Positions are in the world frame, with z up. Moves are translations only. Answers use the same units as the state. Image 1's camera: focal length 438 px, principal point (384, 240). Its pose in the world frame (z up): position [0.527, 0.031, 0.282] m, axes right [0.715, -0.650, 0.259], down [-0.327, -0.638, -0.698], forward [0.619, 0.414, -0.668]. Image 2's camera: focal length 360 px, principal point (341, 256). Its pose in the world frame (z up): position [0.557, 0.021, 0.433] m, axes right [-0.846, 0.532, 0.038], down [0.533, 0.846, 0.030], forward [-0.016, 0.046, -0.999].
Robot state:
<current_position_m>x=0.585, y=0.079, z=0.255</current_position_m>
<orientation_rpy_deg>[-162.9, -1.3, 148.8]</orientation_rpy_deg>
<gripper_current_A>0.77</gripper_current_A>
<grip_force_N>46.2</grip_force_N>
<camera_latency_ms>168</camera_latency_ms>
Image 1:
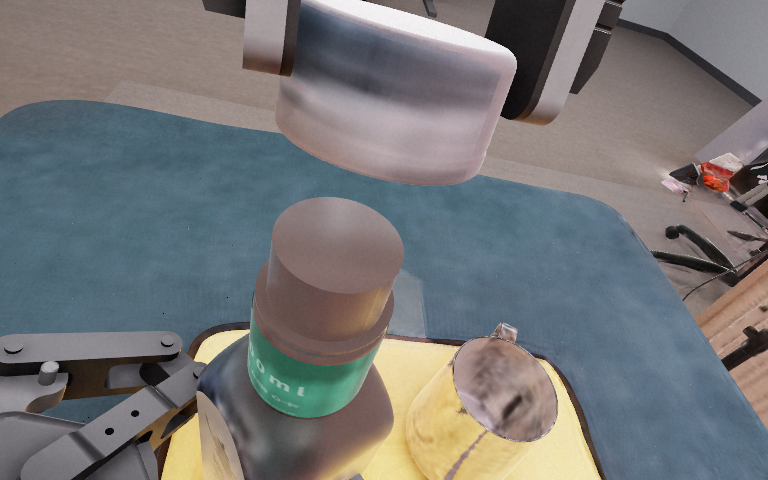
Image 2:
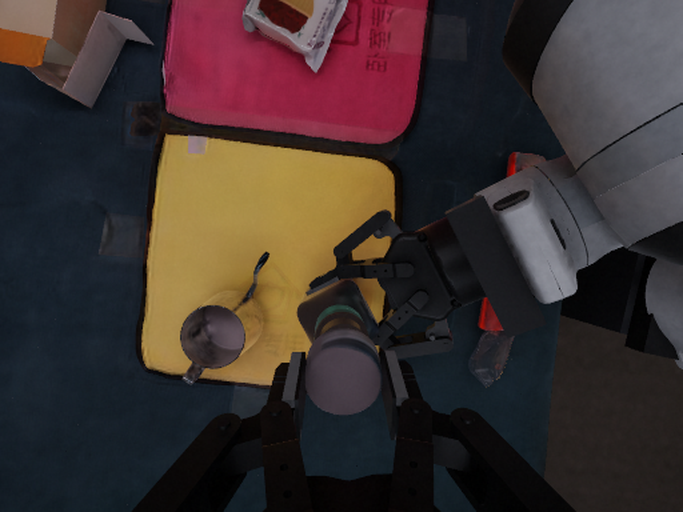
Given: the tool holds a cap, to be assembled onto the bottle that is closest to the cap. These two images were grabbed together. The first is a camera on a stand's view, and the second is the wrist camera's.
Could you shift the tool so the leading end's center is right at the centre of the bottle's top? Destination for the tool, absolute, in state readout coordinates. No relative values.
x=0.585, y=0.081, z=0.225

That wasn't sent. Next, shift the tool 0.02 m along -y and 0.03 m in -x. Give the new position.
x=0.555, y=0.059, z=0.255
